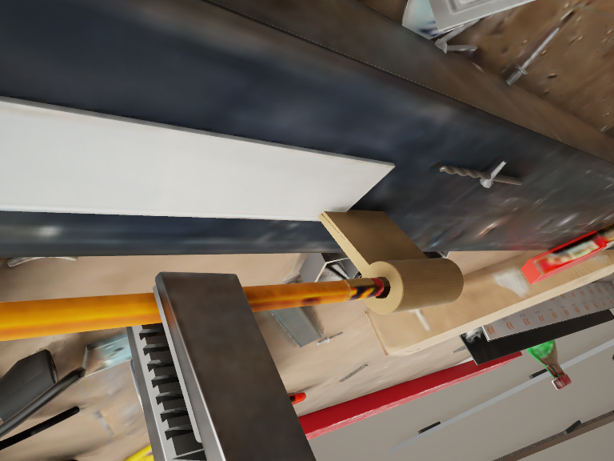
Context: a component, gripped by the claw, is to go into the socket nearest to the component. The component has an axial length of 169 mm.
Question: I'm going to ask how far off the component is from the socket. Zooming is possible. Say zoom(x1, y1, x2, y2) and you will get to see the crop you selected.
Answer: zoom(320, 220, 420, 320)
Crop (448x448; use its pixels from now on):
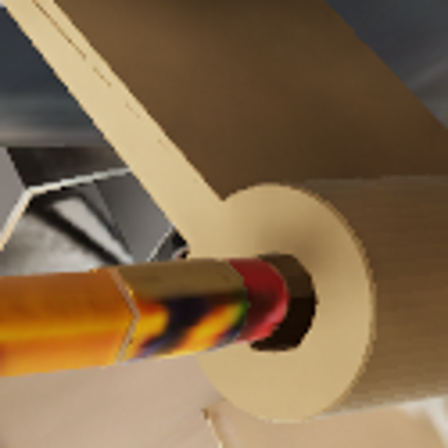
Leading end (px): (259, 299)
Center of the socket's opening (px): (273, 302)
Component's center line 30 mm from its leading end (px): (43, 319)
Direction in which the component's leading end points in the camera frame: [0.65, 0.03, 0.76]
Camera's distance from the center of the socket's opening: 21.0 cm
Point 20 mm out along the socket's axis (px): (124, 319)
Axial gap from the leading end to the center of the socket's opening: 2.8 mm
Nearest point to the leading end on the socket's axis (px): (253, 305)
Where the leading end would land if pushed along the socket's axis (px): (279, 296)
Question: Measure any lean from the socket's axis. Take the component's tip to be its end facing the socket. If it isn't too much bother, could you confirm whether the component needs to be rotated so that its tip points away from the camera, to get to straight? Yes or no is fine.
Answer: No
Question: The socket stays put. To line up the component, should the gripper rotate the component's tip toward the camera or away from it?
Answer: Rotate the tip 4° toward the camera.
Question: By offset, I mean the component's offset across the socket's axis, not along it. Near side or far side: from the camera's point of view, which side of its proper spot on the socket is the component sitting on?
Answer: Near side
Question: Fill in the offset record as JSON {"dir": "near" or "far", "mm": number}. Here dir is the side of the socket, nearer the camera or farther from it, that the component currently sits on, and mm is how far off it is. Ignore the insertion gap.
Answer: {"dir": "near", "mm": 0.8}
